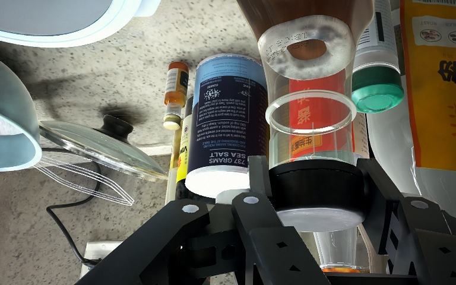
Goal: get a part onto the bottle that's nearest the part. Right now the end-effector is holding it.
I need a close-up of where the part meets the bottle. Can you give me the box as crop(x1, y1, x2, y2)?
crop(220, 90, 390, 260)
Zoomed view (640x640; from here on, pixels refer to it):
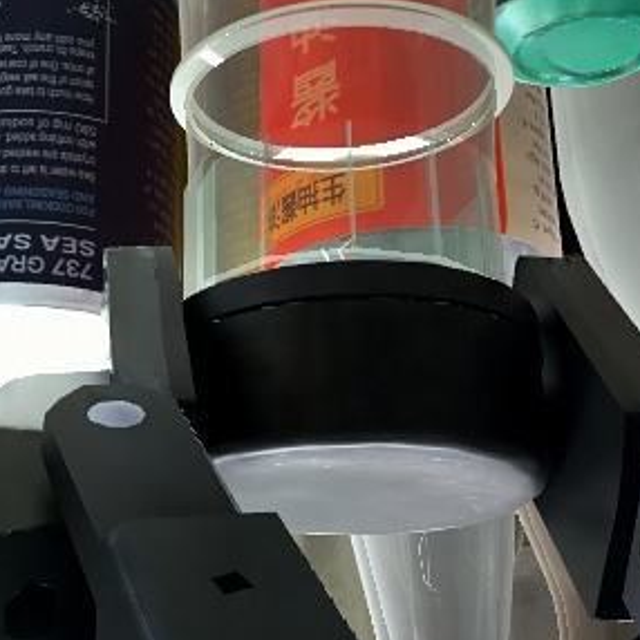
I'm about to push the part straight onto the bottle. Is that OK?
Yes. It's lined up and straight, so slide it straight on.
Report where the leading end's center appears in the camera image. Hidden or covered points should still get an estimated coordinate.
[345, 329]
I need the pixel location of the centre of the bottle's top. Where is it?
[343, 311]
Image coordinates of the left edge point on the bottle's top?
[184, 315]
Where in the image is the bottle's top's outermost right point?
[509, 307]
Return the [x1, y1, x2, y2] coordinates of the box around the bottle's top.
[184, 247, 507, 364]
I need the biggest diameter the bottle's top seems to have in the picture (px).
323 px
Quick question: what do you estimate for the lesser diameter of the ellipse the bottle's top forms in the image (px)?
116 px
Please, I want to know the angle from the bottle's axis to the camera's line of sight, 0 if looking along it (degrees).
68.7°
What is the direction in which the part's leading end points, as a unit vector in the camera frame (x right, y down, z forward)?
[0.04, -0.90, 0.44]
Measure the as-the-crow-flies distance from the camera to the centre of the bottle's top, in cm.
16.8 cm
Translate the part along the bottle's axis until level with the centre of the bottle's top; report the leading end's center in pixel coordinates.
[344, 310]
